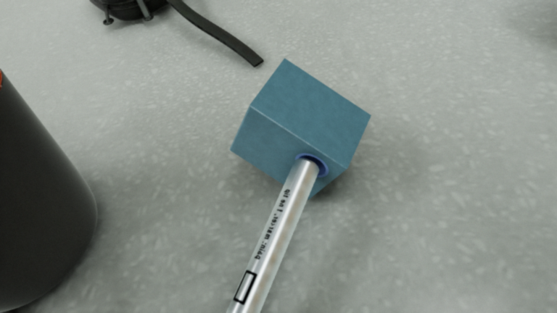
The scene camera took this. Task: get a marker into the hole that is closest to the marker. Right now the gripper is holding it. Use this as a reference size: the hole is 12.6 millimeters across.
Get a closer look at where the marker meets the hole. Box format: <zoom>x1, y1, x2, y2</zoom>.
<zoom>230, 140, 360, 270</zoom>
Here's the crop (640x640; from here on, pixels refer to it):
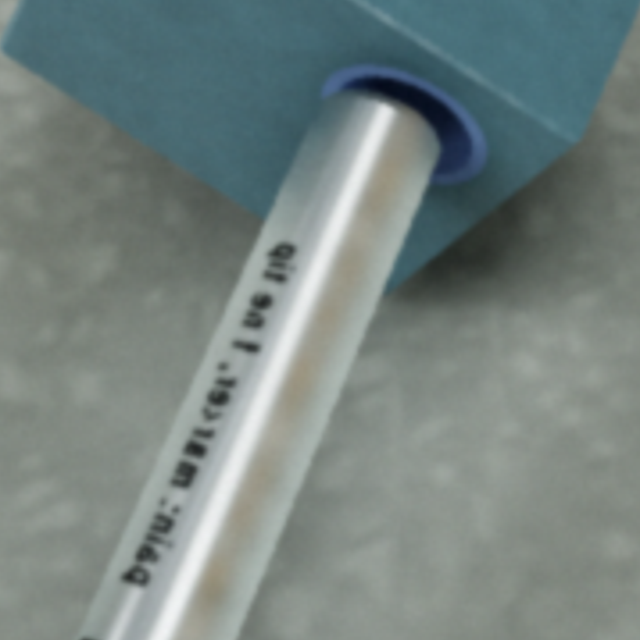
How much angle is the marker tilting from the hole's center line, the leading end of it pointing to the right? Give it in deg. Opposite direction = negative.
-4
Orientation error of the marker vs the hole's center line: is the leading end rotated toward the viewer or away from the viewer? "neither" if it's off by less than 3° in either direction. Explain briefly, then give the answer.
If it were straight, the marker would be seen about 57° from end-on
It's seen about 66° from end-on
Its rear end leans 66 - 57 = 9° away from the viewer, so its leading end points toward the viewer
Final answer: toward
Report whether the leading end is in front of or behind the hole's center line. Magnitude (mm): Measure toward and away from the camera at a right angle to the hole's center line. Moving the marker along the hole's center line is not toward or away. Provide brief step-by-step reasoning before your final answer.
Leading end at (384, 118), hole at (403, 126)
Gap along the axis ≈ 1.9 mm
Pushed straight in, it lands at (393, 101)
Its miss has a component of 17.4 px toward the viewer
Scale that way ≈ 6.51 px/mm
Offset = 17.4 / 6.51 = 2.7 mm
Final answer: in front, 2.7 mm
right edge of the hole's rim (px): (469, 161)
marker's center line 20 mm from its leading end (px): (291, 330)
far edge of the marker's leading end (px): (371, 140)
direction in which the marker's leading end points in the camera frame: [0.40, -0.83, 0.39]
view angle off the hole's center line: 57°
